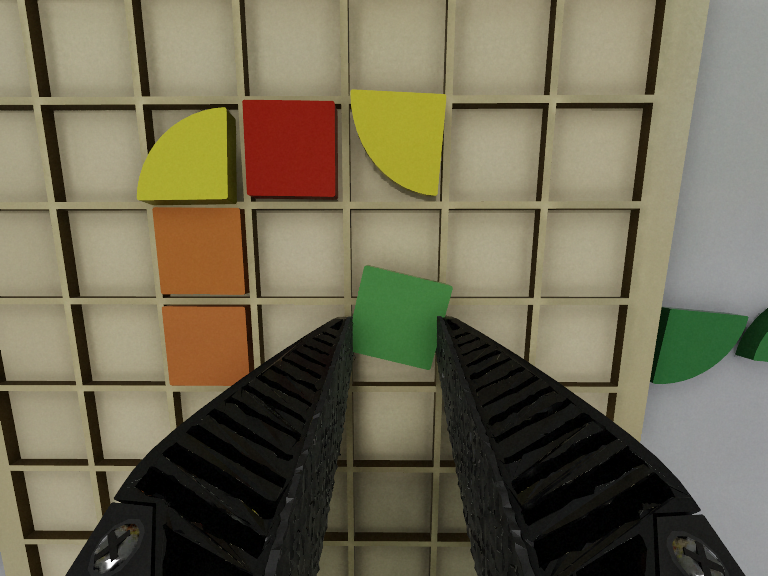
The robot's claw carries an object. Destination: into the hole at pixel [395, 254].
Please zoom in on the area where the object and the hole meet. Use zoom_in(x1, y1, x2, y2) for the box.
zoom_in(220, 130, 550, 460)
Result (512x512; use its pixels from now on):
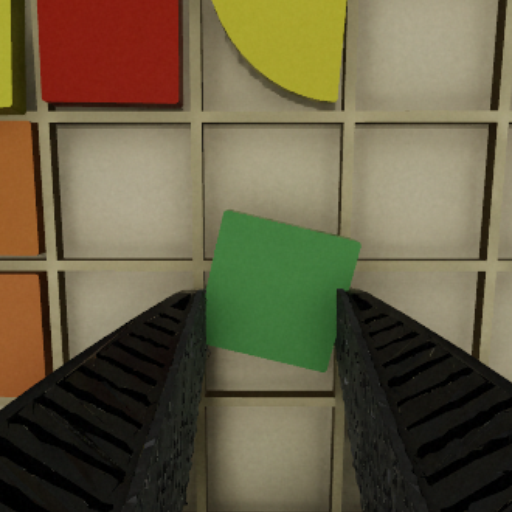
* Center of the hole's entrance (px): [271, 192]
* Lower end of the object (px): [275, 287]
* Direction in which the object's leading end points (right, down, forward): [0.03, -0.14, 0.99]
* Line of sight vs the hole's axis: 2.1 deg
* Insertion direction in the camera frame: [0.01, -0.13, 0.99]
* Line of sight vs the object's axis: 13.7 deg

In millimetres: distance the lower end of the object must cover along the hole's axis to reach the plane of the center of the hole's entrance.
Hard to tell from nearly end-on: roughly 0 to 8 mm. A look from the side would help.
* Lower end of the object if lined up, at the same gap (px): [272, 193]
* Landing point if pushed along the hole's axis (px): [275, 284]

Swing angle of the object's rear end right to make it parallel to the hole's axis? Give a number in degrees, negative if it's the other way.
+1.5

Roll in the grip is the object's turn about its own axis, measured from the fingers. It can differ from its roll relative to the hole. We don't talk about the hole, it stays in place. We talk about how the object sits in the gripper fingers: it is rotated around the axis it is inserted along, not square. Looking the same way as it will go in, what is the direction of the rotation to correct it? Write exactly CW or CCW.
CCW

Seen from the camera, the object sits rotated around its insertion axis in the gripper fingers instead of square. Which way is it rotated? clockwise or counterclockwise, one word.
clockwise

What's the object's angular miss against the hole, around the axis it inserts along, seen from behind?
13.1 degrees clockwise

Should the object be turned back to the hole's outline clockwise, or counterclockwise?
counterclockwise

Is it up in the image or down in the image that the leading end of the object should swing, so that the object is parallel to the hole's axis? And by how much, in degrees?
Down, 0.4 deg

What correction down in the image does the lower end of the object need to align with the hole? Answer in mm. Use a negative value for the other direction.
-18.9

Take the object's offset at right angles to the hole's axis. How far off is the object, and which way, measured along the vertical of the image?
18.9 mm toward the bottom
